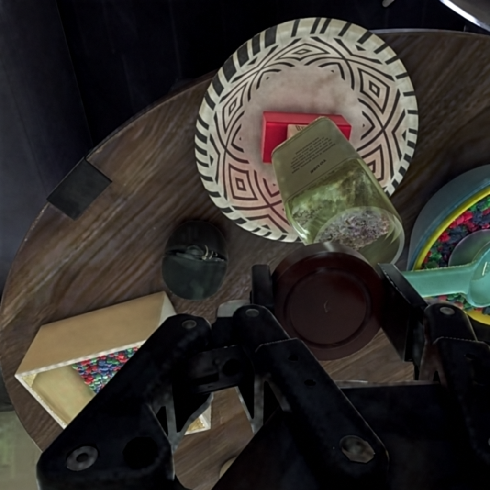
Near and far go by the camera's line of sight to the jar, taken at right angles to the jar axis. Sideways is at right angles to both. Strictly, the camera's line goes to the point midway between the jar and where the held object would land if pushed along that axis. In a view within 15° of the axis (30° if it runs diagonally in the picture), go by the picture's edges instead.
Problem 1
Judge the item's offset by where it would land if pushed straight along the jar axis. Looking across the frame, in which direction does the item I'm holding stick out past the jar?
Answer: To the left.

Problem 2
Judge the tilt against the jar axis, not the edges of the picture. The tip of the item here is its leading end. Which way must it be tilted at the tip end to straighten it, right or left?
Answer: right

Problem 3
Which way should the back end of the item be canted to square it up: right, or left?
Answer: It should be canted left.

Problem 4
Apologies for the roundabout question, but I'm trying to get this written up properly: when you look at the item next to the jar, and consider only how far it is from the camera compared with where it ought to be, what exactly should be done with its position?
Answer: Move it closer to the camera

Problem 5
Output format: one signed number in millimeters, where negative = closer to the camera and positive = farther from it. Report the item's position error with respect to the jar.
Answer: 4.3

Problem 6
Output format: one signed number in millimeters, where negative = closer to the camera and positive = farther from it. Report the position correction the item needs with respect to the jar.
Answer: -4.3

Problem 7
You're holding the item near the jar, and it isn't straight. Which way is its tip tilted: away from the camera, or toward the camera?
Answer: away
